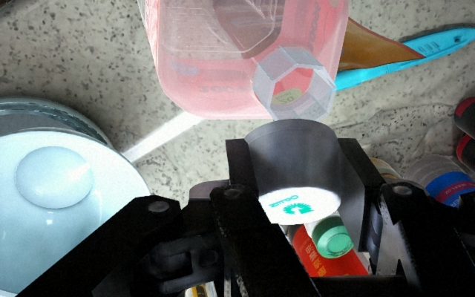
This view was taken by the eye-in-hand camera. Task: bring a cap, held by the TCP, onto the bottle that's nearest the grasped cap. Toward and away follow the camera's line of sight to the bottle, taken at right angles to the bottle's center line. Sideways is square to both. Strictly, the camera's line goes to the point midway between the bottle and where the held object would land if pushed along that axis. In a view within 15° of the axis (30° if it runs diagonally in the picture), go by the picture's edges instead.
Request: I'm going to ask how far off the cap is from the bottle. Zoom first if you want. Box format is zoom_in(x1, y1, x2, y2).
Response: zoom_in(150, 0, 400, 250)
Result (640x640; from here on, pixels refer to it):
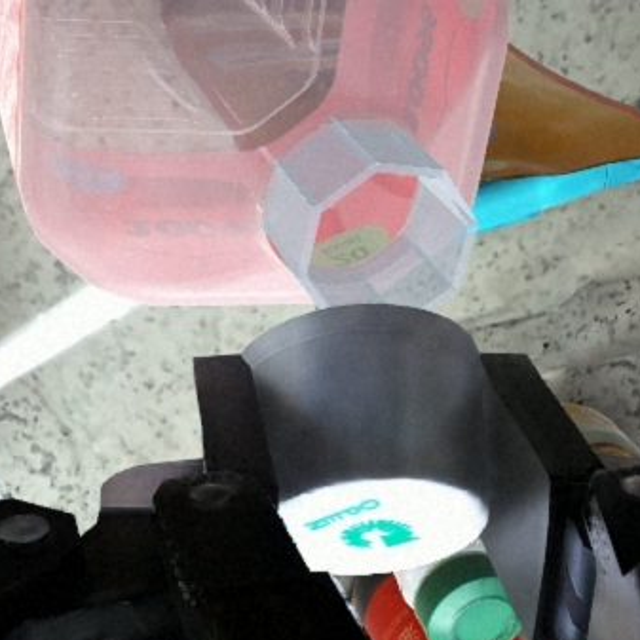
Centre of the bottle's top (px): [387, 251]
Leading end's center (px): [354, 370]
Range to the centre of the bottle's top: 18.5 cm
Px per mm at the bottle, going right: 7.1
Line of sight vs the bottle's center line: 32°
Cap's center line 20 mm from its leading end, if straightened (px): [408, 450]
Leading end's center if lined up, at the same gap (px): [430, 301]
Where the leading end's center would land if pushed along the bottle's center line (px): [318, 316]

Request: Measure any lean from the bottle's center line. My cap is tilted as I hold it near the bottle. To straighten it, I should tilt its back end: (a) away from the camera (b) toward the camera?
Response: b

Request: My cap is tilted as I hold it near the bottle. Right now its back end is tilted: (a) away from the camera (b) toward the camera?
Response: a

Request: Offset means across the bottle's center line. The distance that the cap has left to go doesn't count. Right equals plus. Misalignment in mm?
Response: -13.5 mm

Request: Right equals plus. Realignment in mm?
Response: 13.5 mm

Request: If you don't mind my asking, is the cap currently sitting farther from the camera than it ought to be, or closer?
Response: farther

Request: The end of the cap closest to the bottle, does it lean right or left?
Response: It leans right.
